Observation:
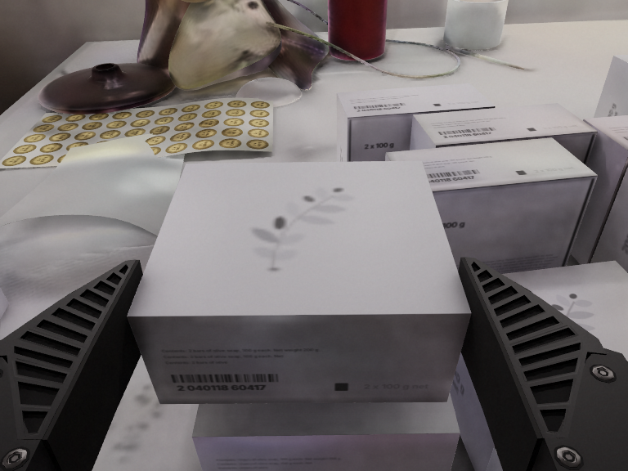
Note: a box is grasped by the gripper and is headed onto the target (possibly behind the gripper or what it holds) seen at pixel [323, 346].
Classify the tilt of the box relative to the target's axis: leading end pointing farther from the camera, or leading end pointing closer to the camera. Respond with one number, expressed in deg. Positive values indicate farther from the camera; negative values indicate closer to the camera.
3
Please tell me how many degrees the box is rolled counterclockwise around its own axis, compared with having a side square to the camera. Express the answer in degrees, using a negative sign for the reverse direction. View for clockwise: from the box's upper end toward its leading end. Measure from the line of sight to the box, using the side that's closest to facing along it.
-3
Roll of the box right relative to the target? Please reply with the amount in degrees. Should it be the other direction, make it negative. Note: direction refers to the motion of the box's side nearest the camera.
0
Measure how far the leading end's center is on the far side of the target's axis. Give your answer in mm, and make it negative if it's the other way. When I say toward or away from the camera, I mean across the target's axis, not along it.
0
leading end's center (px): (304, 311)
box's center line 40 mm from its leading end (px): (302, 238)
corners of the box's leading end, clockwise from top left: (202, 245), (410, 243), (447, 402), (159, 404)
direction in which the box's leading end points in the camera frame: [0.01, 0.77, 0.63]
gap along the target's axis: 23 mm
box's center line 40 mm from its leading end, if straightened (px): (300, 234)
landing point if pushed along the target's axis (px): (306, 347)
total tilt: 3°
